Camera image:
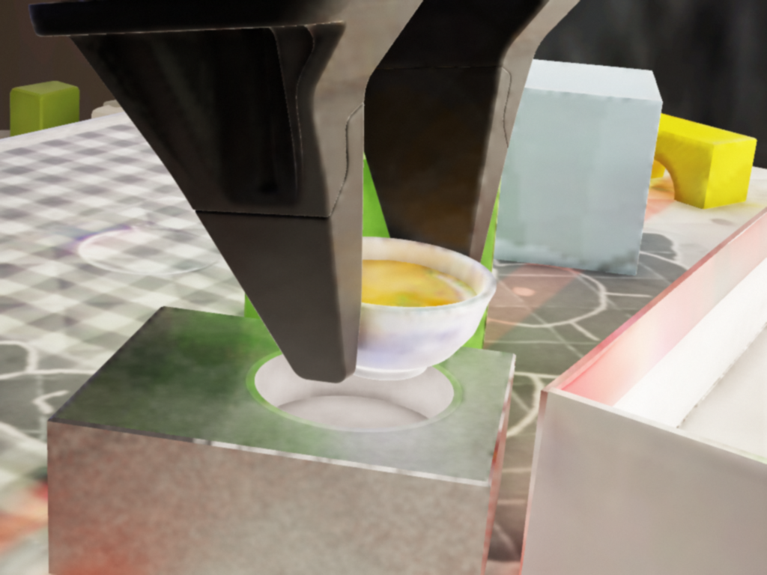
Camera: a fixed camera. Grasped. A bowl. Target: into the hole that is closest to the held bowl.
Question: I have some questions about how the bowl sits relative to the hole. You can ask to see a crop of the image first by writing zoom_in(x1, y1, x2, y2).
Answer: zoom_in(250, 115, 710, 575)
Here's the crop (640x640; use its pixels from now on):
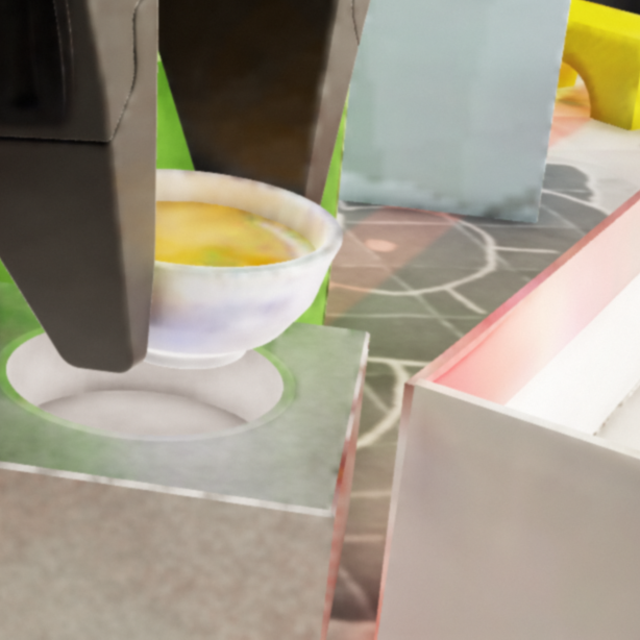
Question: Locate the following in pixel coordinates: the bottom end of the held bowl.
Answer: (180, 342)
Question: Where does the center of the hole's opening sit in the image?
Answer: (145, 373)
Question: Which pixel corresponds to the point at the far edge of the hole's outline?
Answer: (150, 321)
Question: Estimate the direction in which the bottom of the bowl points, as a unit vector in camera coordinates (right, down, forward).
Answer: [-0.09, 0.94, 0.34]
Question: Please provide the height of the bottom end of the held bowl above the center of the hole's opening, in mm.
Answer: 3.3 mm
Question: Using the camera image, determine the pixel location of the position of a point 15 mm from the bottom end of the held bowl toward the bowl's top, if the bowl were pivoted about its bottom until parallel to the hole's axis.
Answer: (188, 242)
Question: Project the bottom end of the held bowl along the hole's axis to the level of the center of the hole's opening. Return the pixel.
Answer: (178, 363)
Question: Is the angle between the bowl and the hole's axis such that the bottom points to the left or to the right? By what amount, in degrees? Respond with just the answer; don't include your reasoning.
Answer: left, 1 degree
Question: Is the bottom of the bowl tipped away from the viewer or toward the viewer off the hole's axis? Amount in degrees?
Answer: 0 degrees
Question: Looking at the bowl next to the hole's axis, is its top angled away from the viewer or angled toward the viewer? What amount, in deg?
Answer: 0 degrees
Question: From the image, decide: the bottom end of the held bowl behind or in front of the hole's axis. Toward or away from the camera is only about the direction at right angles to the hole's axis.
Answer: behind
